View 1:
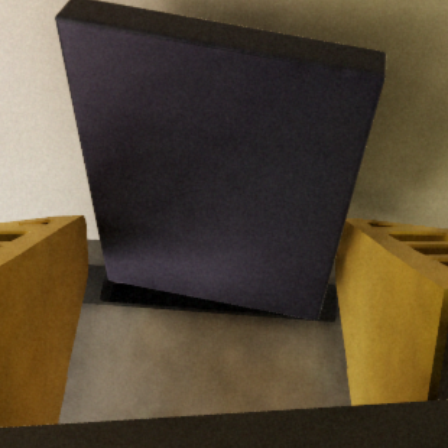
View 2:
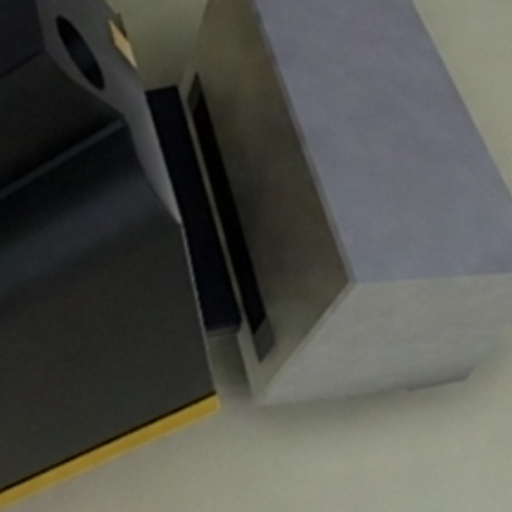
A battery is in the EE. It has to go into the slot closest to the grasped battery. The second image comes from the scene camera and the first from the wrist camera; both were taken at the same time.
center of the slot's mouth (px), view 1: [210, 293]
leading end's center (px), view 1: [215, 289]
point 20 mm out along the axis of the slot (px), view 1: [210, 269]
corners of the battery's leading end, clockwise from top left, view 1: [117, 257], [321, 296], [318, 322], [106, 281]
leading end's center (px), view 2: [208, 202]
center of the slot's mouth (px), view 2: [225, 205]
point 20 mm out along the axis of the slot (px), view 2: [115, 209]
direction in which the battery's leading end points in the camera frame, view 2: [0.98, -0.21, 0.06]
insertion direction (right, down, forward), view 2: [0.96, -0.05, 0.28]
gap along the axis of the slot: 2.9 mm
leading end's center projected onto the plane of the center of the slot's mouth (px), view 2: [223, 201]
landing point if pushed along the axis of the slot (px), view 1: [215, 292]

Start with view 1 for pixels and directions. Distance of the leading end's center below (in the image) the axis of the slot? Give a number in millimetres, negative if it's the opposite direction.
-0.3

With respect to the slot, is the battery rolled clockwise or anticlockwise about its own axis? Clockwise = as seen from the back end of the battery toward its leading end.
clockwise

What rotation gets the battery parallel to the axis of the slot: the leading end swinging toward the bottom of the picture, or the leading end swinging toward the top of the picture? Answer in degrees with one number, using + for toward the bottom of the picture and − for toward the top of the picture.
-16
